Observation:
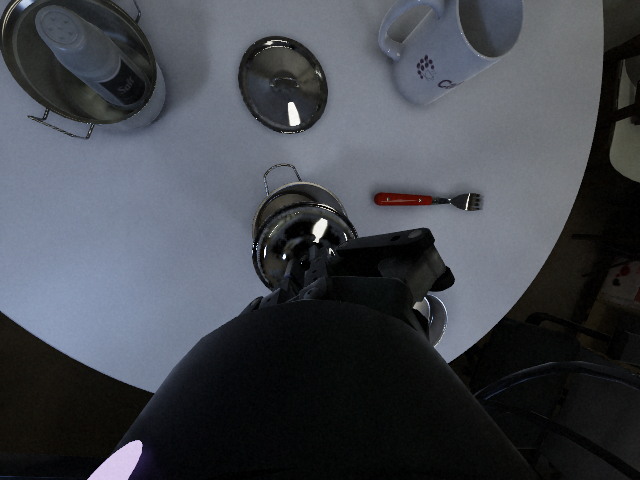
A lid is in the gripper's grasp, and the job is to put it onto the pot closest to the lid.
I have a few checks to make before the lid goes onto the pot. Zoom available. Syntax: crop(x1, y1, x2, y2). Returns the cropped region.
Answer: crop(190, 90, 420, 320)
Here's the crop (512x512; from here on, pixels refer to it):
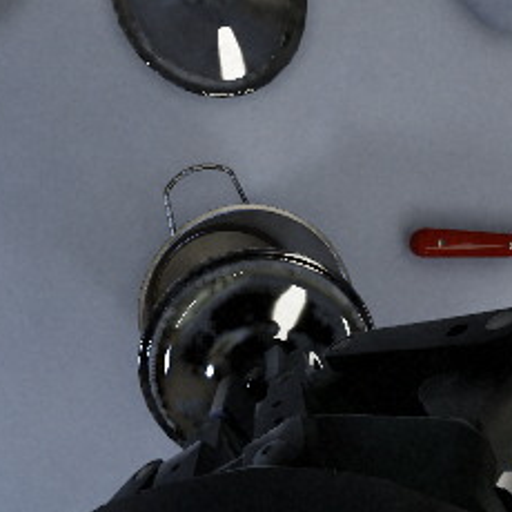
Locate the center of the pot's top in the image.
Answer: (253, 317)
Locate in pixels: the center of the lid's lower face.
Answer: (261, 368)
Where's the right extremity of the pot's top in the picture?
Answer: (356, 314)
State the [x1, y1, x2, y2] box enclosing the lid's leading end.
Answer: [138, 247, 378, 470]
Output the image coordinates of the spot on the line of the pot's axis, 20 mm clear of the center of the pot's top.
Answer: (262, 322)
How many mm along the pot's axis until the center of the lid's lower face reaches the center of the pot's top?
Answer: Unclear when looking along the axis: roughly 1 to 23 mm. A look from the side would help.
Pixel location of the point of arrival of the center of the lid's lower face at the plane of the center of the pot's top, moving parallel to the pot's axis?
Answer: (252, 359)
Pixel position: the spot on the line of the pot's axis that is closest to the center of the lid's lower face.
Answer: (262, 322)
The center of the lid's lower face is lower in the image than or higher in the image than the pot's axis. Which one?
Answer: Lower
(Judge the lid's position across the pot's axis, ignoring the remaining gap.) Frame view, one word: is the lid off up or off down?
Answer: down
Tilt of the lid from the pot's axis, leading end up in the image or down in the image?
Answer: Up
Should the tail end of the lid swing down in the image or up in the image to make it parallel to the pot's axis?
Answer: Up
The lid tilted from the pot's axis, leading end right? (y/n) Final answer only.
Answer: Yes
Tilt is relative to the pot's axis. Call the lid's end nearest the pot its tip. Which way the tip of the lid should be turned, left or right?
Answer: It should be turned to the left.
